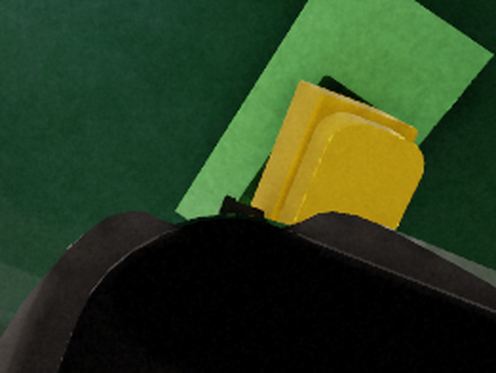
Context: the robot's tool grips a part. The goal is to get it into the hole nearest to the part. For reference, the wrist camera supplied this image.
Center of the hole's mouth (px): (313, 169)
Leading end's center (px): (306, 171)
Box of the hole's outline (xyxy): [232, 73, 404, 254]
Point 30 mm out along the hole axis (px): (308, 197)
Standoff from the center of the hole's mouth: 8.3 mm
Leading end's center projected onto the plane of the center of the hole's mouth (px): (308, 165)
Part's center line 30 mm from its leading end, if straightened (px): (300, 201)

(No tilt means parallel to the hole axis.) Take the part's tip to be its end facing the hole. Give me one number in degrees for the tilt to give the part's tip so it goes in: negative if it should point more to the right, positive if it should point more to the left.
-13.4°

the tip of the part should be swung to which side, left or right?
right

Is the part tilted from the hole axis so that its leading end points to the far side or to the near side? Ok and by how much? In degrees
Far side, 3.1 degrees

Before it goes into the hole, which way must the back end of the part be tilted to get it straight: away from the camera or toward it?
The back end must be tilted 3.1° away from the camera.

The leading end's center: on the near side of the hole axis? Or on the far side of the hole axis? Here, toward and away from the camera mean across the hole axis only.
Near side

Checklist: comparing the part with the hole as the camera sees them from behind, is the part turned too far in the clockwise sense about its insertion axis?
No
